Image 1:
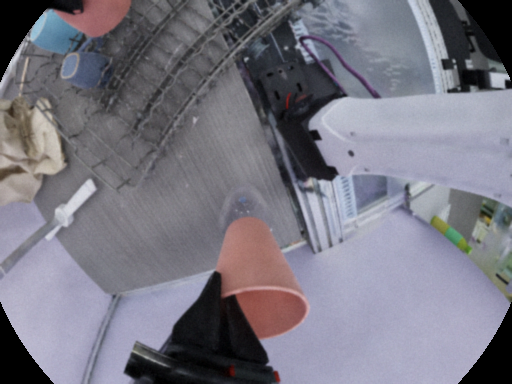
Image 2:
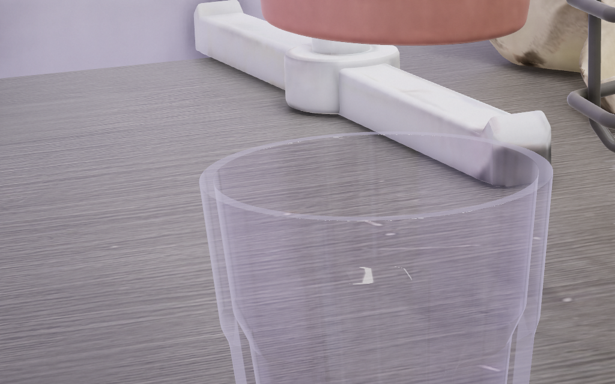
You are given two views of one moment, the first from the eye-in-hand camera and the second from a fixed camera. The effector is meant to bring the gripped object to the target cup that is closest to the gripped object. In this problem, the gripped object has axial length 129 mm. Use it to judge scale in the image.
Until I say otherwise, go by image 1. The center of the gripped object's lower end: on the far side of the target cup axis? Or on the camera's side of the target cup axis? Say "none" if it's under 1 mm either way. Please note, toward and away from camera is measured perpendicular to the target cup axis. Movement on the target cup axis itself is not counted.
Camera's side

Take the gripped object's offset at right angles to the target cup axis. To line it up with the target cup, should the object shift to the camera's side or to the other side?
the other side

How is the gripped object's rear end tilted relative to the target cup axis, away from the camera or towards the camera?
Towards

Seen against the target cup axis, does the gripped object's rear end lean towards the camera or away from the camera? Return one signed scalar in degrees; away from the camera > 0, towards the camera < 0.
-3
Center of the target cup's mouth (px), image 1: (246, 224)
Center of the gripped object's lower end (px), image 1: (248, 235)
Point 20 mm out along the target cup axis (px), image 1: (246, 232)
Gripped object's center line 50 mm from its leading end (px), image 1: (251, 260)
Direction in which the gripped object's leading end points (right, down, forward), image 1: [-0.10, -0.36, 0.93]
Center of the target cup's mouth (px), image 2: (375, 172)
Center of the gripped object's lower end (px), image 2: (393, 25)
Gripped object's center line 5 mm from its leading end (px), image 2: (394, 4)
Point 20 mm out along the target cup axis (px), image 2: (373, 89)
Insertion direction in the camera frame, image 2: [0.04, 0.96, 0.26]
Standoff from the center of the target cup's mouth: 0.0352 m
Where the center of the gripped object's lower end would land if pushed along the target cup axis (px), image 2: (397, 172)
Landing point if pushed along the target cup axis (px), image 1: (246, 221)
